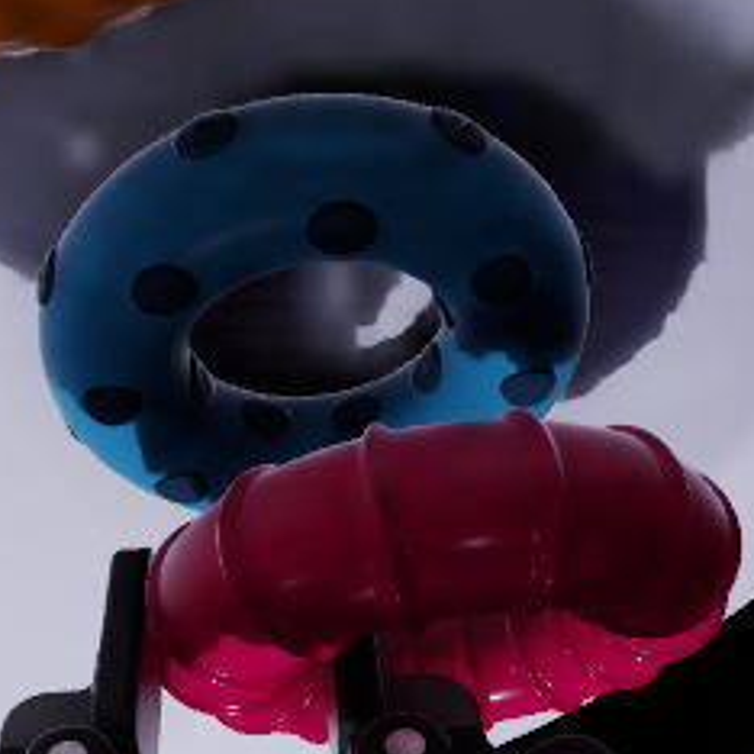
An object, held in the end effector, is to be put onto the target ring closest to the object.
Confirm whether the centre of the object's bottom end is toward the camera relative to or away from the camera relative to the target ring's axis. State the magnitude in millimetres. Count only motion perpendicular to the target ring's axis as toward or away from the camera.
13.6 mm away
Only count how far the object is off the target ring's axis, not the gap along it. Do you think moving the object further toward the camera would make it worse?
No
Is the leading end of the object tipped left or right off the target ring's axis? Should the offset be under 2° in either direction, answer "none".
none
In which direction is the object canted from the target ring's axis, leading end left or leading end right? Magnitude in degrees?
2° right
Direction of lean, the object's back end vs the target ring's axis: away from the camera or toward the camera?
Away
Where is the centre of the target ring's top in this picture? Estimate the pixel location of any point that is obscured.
x=327, y=399
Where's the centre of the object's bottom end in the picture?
x=432, y=529
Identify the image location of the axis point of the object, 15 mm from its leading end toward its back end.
x=445, y=615
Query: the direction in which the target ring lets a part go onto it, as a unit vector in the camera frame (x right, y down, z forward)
[-0.08, -0.84, 0.54]
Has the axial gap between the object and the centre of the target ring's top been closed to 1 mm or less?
No
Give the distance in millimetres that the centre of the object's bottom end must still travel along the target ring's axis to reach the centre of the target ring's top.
19.6 mm
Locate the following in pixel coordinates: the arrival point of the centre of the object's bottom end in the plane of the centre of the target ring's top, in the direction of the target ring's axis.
x=413, y=434
